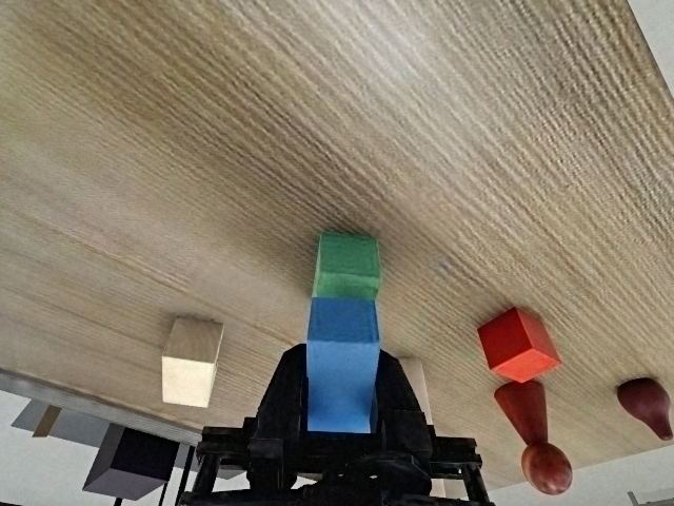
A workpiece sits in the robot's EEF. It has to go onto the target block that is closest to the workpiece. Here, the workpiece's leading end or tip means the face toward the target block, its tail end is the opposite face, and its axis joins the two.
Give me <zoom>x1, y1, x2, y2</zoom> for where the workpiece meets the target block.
<zoom>240, 200, 470, 430</zoom>
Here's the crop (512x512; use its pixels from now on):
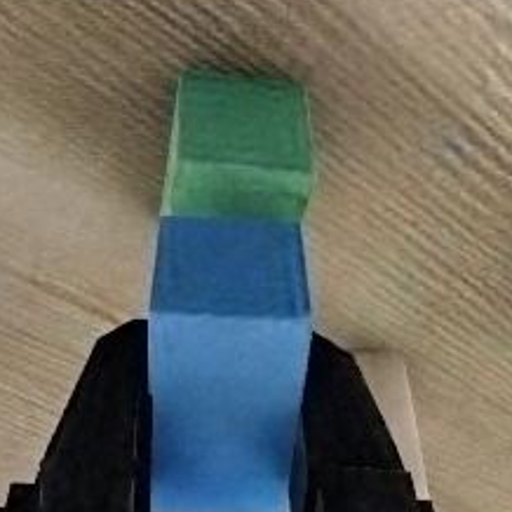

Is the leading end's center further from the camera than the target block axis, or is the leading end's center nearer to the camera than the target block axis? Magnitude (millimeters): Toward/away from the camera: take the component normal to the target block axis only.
Further, 3.6 mm

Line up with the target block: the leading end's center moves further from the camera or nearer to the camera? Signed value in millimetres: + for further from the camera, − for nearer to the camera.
-3.6

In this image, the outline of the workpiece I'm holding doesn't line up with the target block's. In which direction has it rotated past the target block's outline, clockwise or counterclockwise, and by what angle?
Counterclockwise, 5°.

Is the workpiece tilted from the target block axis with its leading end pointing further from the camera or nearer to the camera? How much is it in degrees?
Further, 15 degrees

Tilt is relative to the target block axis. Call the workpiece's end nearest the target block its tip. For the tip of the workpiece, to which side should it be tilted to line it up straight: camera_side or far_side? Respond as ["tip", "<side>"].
["tip", "camera_side"]

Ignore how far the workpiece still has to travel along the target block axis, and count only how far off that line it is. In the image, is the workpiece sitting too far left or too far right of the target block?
Left

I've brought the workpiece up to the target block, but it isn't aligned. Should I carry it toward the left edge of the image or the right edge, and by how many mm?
The right edge, 1.3 mm

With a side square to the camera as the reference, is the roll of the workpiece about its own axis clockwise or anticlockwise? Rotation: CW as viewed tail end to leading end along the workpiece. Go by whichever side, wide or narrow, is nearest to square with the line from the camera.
Clockwise
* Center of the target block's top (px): (226, 256)
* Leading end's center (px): (221, 328)
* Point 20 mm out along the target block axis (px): (228, 334)
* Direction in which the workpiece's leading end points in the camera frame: [0.01, -0.48, 0.88]
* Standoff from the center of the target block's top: 16.4 mm
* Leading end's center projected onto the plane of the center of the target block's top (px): (221, 266)
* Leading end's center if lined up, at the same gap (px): (227, 319)
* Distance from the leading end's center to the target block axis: 3.8 mm
